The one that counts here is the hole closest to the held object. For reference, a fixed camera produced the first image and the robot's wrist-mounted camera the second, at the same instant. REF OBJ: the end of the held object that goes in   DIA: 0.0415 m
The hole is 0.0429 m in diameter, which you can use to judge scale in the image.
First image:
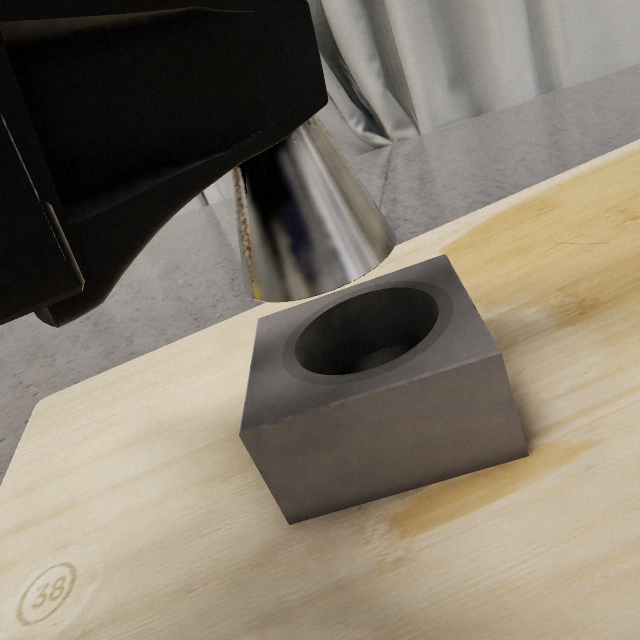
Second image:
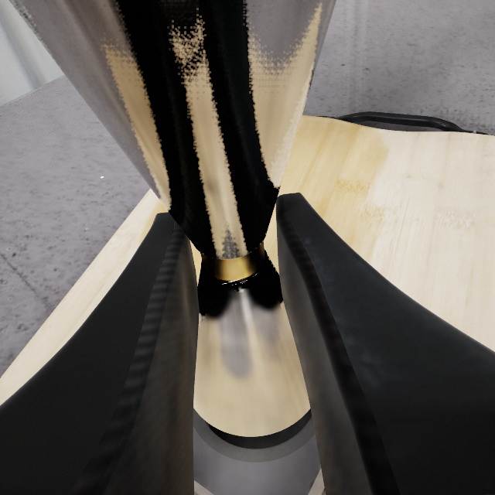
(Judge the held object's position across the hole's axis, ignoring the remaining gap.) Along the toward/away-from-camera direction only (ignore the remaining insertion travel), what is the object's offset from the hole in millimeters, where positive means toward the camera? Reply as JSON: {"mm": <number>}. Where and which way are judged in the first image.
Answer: {"mm": 4.0}
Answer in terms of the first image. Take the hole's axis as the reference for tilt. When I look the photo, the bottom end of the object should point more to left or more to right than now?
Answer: right
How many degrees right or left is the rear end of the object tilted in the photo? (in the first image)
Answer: 2° right.
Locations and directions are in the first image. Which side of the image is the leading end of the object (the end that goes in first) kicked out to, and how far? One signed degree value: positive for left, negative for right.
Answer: 2°
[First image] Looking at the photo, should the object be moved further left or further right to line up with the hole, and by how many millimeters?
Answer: Further right, 4.7 mm
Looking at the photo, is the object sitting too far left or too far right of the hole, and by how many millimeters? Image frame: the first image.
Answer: Too far left, 4.7 mm
